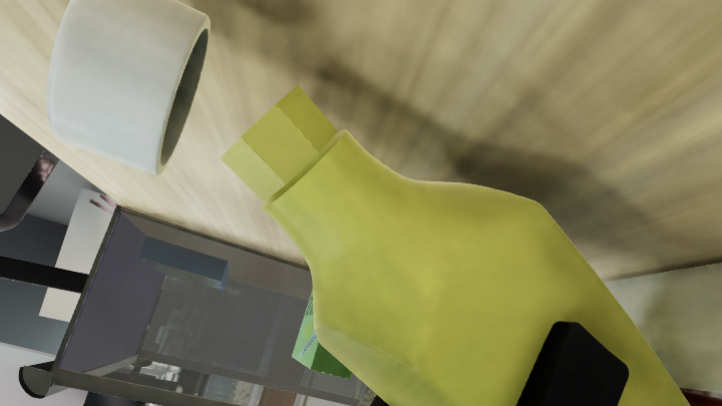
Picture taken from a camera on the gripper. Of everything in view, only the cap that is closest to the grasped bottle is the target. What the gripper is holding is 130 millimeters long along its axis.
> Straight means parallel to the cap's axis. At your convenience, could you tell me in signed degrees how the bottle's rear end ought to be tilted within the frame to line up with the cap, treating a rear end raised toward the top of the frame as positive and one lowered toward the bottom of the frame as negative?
+25°

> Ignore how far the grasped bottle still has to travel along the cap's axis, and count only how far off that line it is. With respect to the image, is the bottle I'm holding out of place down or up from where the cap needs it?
up

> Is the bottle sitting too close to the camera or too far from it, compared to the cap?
Too far

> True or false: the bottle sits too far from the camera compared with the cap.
True
